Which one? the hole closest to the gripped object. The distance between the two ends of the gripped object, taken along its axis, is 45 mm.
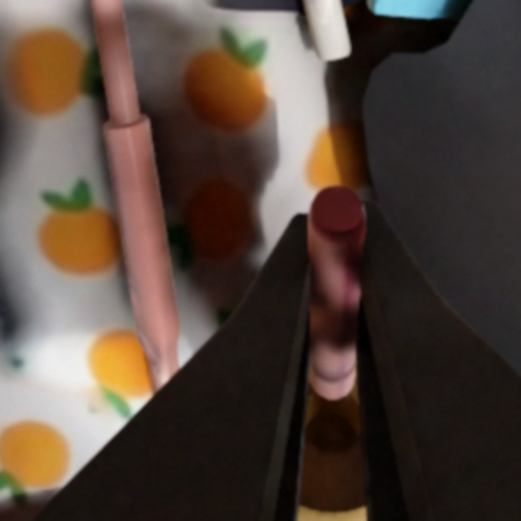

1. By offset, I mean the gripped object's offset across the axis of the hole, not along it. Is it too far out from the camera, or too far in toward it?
Too far out from the camera, 5 mm.
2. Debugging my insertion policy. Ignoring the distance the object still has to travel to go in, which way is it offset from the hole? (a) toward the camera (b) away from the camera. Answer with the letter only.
b
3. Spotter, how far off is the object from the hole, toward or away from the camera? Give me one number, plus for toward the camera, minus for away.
-5 mm
